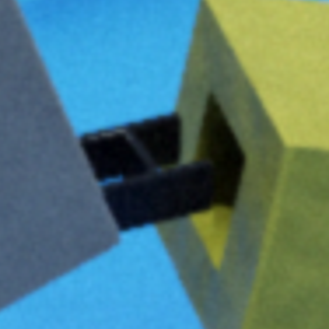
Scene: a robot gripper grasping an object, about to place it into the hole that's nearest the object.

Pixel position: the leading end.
(194, 160)
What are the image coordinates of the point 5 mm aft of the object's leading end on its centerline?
(135, 174)
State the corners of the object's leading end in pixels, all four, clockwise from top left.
(176, 110), (213, 164), (211, 211), (175, 157)
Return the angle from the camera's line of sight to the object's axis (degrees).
71.8
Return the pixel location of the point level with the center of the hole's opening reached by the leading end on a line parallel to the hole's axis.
(225, 163)
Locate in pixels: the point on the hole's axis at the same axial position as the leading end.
(183, 176)
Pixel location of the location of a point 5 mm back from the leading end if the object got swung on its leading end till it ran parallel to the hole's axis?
(133, 154)
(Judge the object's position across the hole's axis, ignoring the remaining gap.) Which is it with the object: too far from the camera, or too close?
Too close to the camera, 2.5 mm.
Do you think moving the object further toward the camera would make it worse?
Yes
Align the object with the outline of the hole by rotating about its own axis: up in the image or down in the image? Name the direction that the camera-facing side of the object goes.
up
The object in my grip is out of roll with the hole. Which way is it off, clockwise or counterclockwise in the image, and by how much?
Clockwise, by 10.6°.
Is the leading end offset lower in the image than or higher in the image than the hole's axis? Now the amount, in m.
0.0014 m higher
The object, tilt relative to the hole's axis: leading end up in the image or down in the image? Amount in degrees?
18.4 deg up
